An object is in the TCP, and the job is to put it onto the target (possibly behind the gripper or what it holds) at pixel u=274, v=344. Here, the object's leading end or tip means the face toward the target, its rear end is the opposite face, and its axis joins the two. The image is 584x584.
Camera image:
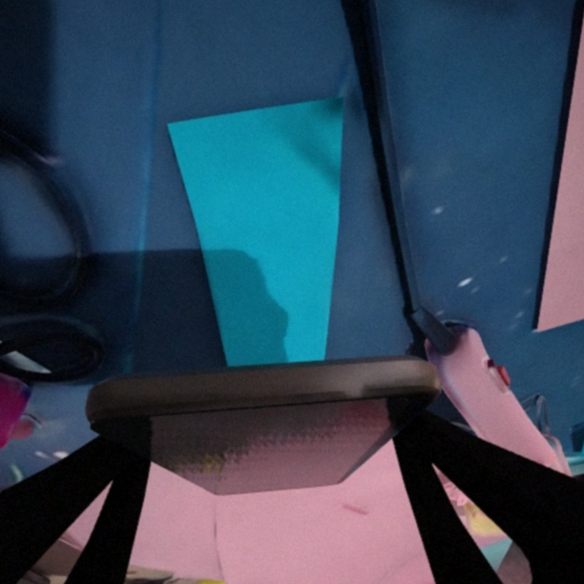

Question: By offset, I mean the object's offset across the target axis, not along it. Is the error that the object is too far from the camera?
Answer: Yes
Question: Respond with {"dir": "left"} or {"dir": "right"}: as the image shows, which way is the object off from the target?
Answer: {"dir": "left"}
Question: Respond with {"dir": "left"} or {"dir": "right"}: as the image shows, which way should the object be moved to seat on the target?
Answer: {"dir": "right"}
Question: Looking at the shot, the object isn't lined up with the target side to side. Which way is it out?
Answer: Left
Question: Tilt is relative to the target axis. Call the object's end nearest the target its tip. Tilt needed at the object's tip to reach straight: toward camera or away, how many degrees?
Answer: Away, 17°
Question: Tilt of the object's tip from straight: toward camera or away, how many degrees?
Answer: Toward, 17°
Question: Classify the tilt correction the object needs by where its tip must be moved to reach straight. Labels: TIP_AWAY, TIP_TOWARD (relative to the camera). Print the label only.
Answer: TIP_AWAY
